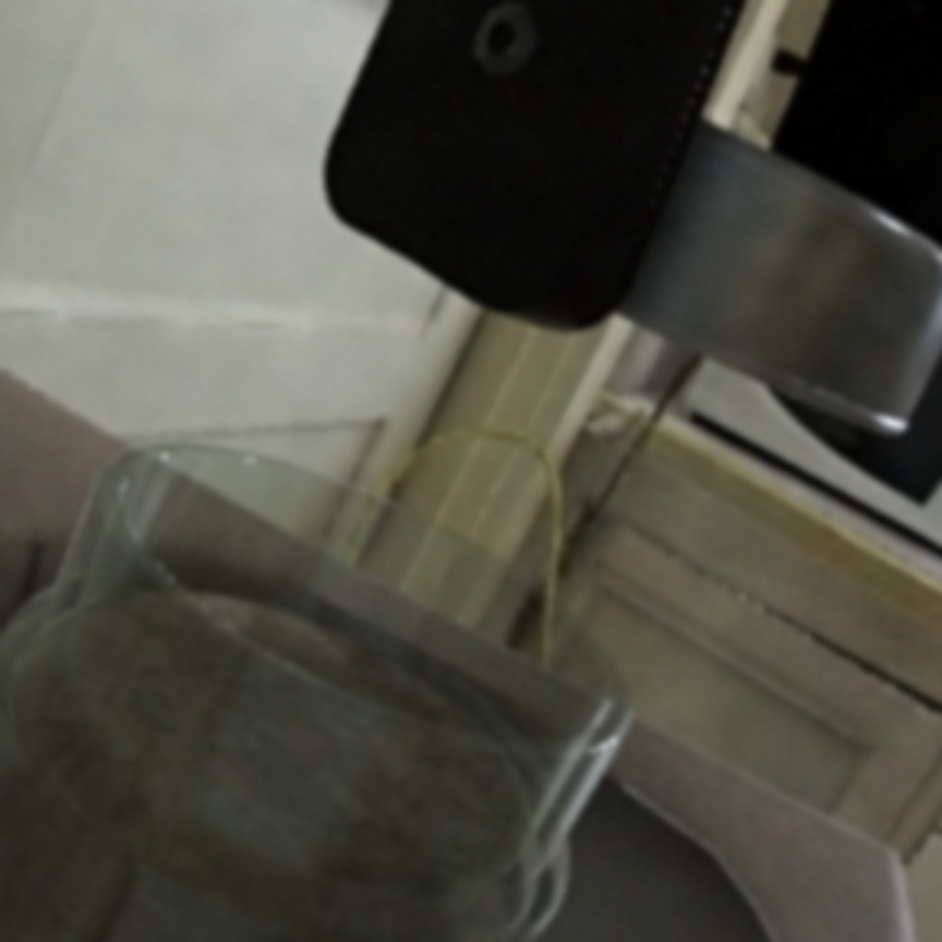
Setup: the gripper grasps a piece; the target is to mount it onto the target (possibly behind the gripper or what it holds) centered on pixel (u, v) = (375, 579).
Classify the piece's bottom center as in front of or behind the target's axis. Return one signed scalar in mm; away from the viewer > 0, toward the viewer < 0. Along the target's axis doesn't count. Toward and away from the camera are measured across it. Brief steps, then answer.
Bottom at [642, 303], target at [375, 579]
Gap along the axis ≈ 23.0 mm
Pushed straight on, it lands at [515, 563]
Its miss has a component of 76.1 px away from the viewer
Scale that way ≈ 4.13 px/mm
Offset = 76.1 / 4.13 = 18.4 mm
So: 18.4
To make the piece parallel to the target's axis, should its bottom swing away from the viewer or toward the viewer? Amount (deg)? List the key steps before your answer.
If it were straight, the piece would be seen about 87° from end-on
It's seen about 86° from end-on
Its top leans 87 - 86 = 1° toward the viewer, so its bottom points away from the viewer
So: toward, 1°
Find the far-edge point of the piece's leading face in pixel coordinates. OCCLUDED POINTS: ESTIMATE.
[639, 285]
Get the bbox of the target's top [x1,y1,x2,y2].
[100, 442, 637, 755]
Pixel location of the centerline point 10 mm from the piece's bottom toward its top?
[697, 185]
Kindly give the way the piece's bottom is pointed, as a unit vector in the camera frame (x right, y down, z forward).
[-0.40, 0.90, 0.19]
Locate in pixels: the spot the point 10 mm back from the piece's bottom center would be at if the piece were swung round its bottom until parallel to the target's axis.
[697, 185]
